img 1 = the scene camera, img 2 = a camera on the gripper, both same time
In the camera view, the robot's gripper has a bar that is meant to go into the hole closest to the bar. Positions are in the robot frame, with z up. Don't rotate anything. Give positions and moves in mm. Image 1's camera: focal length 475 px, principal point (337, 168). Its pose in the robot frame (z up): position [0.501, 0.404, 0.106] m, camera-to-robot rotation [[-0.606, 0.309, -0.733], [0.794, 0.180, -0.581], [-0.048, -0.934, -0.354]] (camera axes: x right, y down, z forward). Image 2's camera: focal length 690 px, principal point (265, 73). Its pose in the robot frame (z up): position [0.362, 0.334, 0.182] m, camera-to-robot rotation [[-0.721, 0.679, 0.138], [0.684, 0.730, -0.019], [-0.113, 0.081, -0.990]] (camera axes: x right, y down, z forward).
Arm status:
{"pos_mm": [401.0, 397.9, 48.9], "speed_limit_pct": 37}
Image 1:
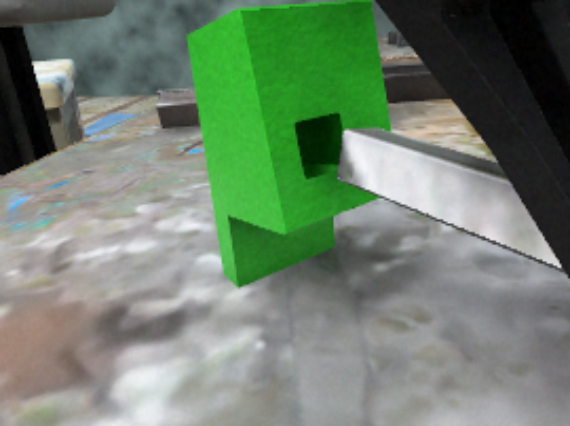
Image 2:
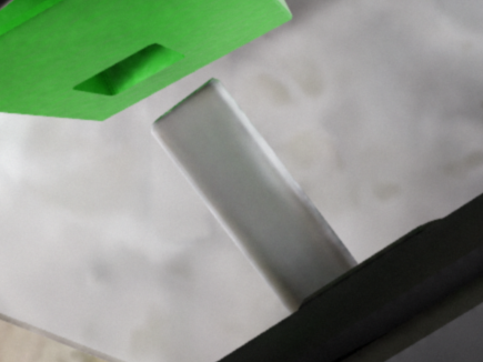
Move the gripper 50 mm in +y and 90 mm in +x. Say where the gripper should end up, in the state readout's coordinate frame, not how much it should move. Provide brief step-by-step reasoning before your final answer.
Now at [401.0, 397.9, 48.9]
Move by [90.0, 50.0, 0.0]
x: 401.0 + 90.0 = 491.0
y: 397.9 + 50.0 = 447.9
z: 48.9 + 0.0 = 48.9
=> [491.0, 447.9, 48.9]
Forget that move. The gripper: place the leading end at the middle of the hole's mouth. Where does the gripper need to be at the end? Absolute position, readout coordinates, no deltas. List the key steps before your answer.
Now at [401.0, 397.9, 48.9]
Move by [3.0, -10.0, 1.5]
x: 401.0 + 3.0 = 404.0
y: 397.9 - 10.0 = 387.9
z: 48.9 + 1.5 = 50.4
=> [404.0, 387.9, 50.4]
